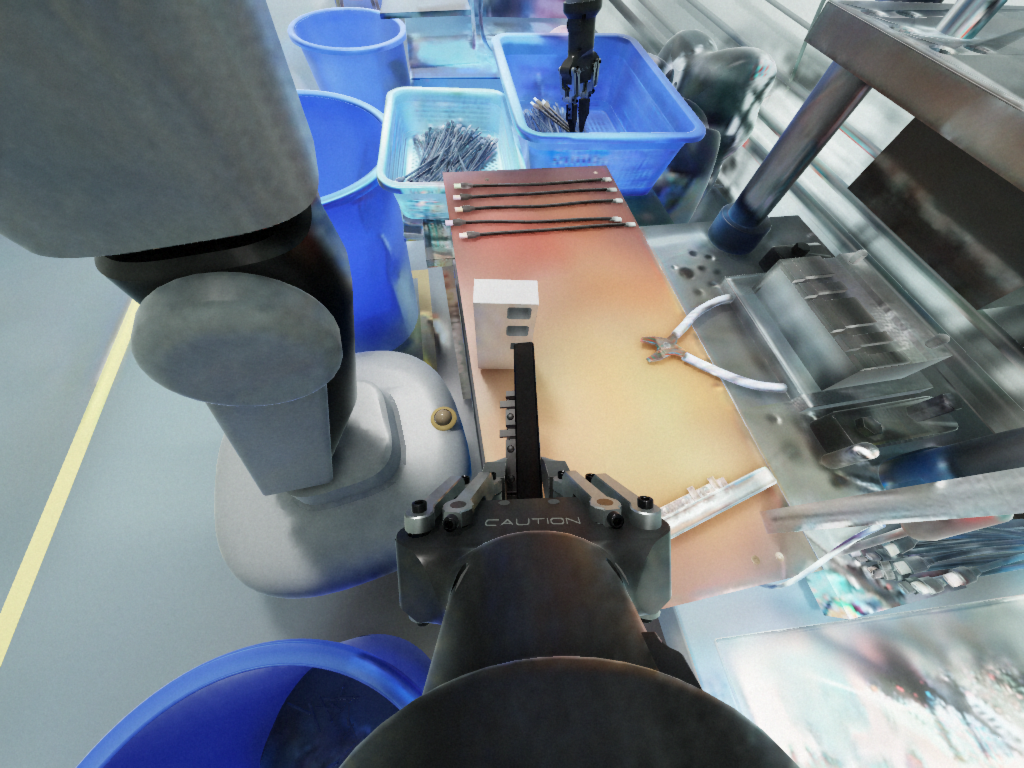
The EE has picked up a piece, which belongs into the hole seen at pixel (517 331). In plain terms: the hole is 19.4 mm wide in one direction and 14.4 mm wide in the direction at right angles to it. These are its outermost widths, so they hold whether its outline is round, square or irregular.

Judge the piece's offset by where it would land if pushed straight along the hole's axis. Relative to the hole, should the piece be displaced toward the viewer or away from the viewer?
Away from the viewer

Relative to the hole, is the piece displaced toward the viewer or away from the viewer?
Toward the viewer

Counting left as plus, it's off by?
-5.2 mm

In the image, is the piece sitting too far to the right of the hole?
Yes

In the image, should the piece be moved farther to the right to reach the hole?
No

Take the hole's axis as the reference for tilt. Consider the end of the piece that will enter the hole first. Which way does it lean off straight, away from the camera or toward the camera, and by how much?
Away from the camera, 3°

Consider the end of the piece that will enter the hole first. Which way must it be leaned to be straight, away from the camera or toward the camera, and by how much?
Toward the camera, 3°

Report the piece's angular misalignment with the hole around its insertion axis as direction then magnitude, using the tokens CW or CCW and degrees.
CCW 10

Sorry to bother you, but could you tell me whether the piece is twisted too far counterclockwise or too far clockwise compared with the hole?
Counterclockwise
